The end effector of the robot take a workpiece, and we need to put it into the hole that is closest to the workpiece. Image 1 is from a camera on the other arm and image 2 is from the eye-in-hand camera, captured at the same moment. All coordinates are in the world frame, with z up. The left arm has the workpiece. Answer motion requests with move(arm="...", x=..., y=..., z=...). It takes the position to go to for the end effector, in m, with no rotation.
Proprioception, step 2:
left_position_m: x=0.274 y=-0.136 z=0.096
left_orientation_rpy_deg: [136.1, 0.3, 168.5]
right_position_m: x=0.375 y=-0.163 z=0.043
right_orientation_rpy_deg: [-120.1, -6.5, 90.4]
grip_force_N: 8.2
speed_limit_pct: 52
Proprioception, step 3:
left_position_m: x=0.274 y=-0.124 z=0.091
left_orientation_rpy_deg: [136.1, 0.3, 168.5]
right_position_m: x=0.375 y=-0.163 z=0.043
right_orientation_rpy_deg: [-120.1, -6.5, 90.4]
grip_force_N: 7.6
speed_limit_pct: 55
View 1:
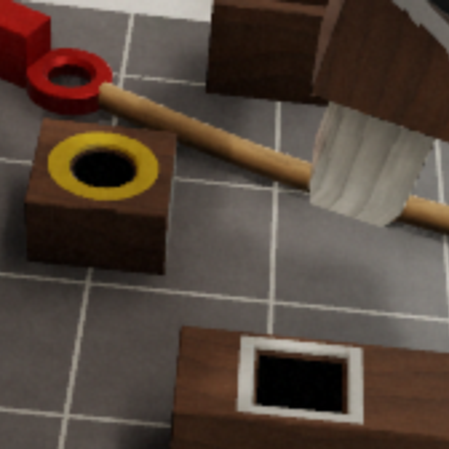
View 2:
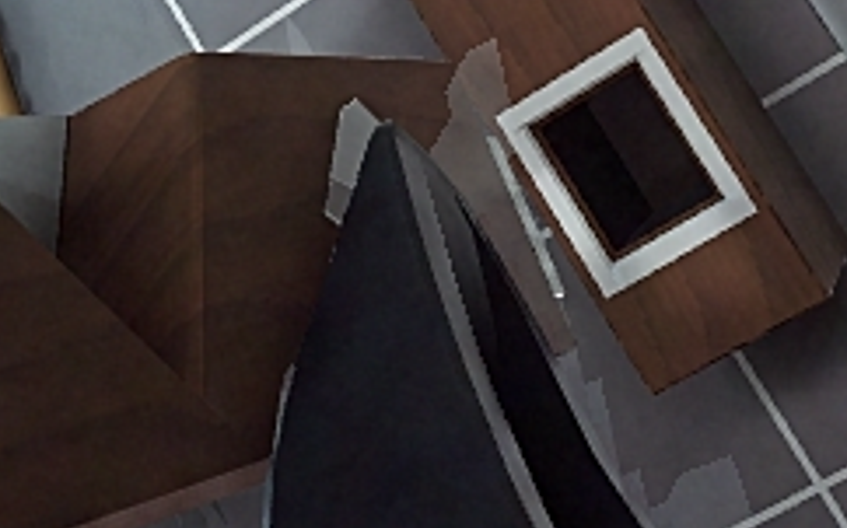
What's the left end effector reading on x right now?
0.274
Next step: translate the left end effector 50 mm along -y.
move(arm="left", x=0.274, y=-0.174, z=0.091)
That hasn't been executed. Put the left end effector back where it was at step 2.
move(arm="left", x=0.274, y=-0.136, z=0.096)
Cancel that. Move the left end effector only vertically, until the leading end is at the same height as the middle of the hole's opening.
move(arm="left", x=0.274, y=-0.124, z=0.063)
